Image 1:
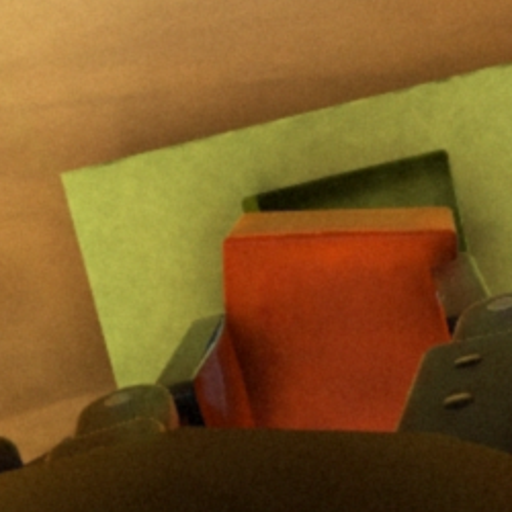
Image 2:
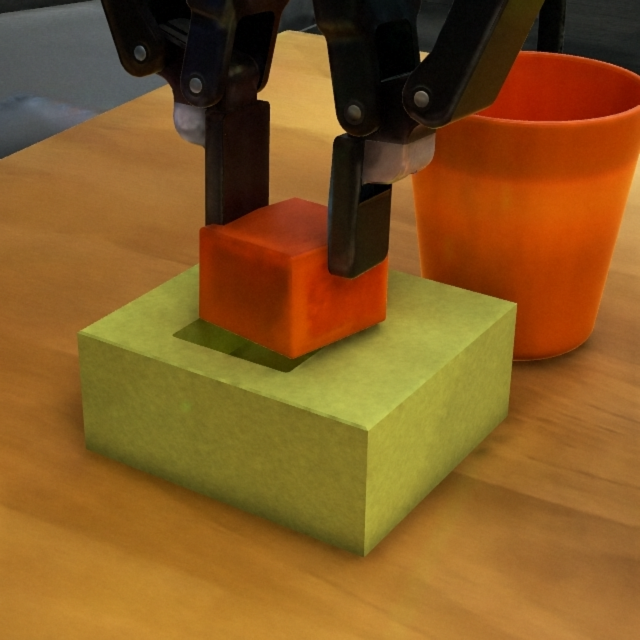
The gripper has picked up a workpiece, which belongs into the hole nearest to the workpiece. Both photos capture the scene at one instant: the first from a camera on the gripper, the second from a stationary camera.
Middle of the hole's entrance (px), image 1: (366, 274)
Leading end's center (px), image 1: (348, 309)
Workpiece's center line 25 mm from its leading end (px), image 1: (343, 345)
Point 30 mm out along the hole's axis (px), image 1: (357, 306)
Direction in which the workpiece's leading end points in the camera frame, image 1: [0.05, -0.15, 0.99]
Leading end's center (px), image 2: (292, 319)
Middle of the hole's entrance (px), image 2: (268, 327)
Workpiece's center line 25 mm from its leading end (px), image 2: (292, 234)
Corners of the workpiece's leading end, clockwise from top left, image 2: (197, 318), (292, 283), (387, 321), (292, 361)
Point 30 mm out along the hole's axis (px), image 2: (267, 226)
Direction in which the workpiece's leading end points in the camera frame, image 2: [-0.01, 0.91, 0.41]
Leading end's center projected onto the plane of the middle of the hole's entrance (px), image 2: (292, 324)
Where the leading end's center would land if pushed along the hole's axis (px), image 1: (348, 308)

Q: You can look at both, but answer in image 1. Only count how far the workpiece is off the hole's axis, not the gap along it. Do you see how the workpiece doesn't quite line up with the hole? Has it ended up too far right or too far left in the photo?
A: It's ended up too far left.

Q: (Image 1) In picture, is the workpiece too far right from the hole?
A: No

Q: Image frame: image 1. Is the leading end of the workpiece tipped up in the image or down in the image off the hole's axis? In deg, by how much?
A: Up, 2°

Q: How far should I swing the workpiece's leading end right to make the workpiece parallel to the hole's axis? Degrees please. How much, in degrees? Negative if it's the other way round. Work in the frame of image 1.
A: 2

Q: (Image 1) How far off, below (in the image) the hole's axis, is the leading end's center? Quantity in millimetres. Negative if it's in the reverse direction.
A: 6.1

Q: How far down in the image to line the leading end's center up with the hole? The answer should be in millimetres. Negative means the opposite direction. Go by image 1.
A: -6.1

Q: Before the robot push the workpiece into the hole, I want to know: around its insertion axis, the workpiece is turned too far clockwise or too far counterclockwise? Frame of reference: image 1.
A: Too far clockwise

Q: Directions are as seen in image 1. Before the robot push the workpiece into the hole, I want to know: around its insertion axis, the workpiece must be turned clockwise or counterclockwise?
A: Counterclockwise

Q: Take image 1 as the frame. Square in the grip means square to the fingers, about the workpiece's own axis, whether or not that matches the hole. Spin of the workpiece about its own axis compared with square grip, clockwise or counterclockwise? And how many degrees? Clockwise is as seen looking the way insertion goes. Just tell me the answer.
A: Clockwise, 13°
